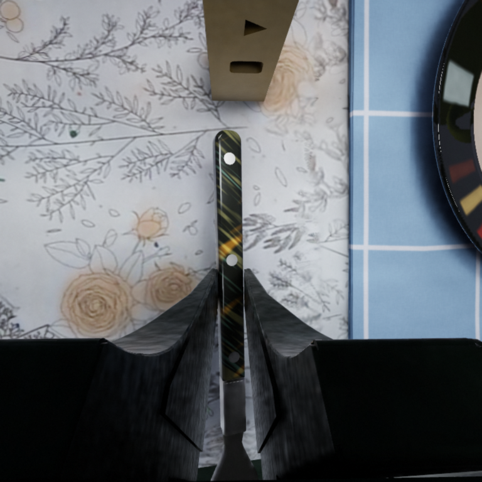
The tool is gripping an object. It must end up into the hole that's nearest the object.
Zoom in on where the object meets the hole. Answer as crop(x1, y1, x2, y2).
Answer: crop(110, 0, 360, 250)
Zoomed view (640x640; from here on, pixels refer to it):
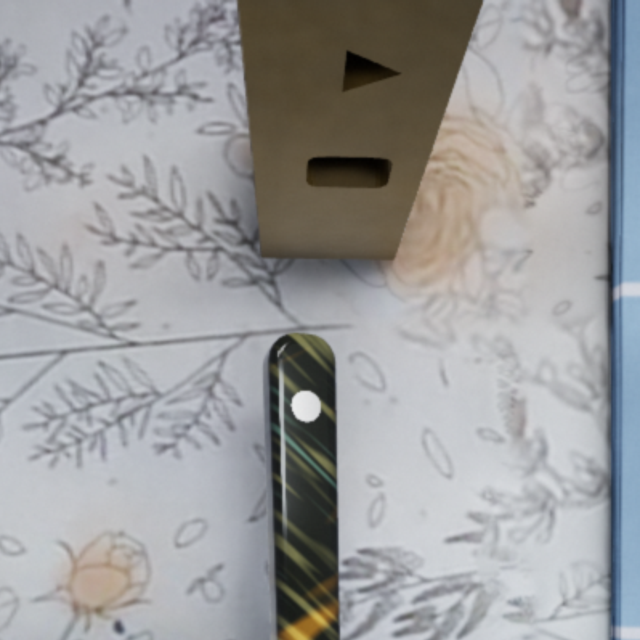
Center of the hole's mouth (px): [348, 172]
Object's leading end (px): [298, 337]
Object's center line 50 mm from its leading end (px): [304, 615]
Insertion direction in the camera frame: [-0.01, -1.00, -0.07]
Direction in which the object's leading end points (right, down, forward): [-0.02, -1.00, -0.07]
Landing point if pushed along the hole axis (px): [296, 173]

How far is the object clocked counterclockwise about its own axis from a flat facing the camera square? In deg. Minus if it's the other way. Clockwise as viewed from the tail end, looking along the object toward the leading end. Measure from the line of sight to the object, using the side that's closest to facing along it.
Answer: -15

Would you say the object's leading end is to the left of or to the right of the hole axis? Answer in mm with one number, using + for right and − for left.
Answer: -9.2

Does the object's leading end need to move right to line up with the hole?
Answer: Yes

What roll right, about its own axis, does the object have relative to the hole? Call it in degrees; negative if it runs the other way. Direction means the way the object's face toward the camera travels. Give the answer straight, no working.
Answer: 14
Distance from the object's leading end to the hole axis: 9.2 mm
